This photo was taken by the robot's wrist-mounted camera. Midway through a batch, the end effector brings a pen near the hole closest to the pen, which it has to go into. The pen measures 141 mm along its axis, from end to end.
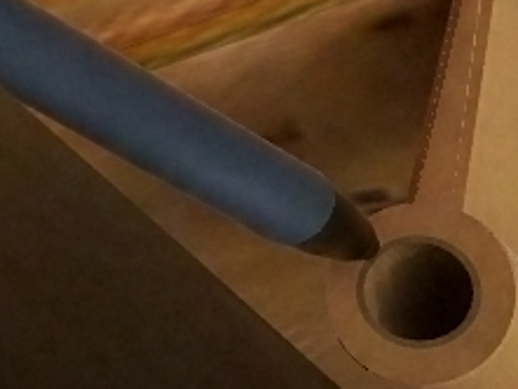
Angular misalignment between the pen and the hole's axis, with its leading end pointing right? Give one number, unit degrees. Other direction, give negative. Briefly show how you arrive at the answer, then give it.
Leading end at (369, 248)
50 mm back along its center line: (51, 65)
If it were straight, that would be at (155, 57)
The difference has a component of 111.0 px left
At about 9.51 px/mm, that's 111.0 / 9.51 = 11.7 mm
Its tail end leans asin(11.7 / 50) = 14° that way, so its leading end points right
=> 14
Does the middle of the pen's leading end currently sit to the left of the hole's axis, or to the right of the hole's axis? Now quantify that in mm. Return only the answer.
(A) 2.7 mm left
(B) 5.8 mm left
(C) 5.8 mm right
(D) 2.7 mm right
A
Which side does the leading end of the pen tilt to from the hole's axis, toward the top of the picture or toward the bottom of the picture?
Down
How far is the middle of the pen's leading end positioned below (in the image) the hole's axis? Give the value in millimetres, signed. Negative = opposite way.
-4.9
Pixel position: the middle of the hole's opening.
(417, 290)
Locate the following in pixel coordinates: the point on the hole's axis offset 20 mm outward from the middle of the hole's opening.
(341, 222)
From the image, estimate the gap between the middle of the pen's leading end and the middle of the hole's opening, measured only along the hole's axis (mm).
3.1
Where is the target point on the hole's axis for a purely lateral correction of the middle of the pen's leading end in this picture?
(406, 280)
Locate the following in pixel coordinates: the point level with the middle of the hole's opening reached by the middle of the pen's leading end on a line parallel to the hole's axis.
(380, 258)
